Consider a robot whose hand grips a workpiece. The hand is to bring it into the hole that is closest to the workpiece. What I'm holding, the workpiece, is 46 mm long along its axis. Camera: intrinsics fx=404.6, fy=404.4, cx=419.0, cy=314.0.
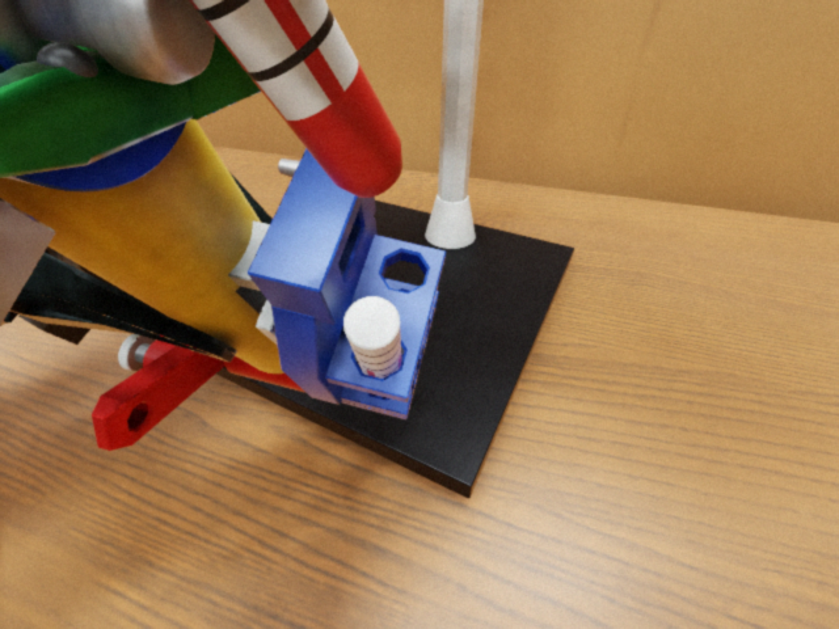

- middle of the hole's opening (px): (404, 270)
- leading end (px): (377, 177)
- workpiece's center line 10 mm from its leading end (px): (329, 104)
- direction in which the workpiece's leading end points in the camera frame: [0.40, 0.45, 0.80]
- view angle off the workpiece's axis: 55 degrees
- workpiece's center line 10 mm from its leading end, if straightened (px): (370, 105)
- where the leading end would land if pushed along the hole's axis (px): (390, 310)
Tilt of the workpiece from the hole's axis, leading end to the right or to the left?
right
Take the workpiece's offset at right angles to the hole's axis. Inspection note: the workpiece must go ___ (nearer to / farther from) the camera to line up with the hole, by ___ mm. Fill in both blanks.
Farther from, 9 mm
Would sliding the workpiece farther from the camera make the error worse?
No
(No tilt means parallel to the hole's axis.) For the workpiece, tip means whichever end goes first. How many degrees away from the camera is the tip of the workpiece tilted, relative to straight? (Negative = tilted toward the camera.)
-10°
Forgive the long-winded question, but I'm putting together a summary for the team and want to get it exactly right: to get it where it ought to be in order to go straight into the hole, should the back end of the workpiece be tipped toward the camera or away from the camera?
Toward
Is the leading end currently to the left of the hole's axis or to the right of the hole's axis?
left
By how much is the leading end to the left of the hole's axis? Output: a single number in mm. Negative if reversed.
3
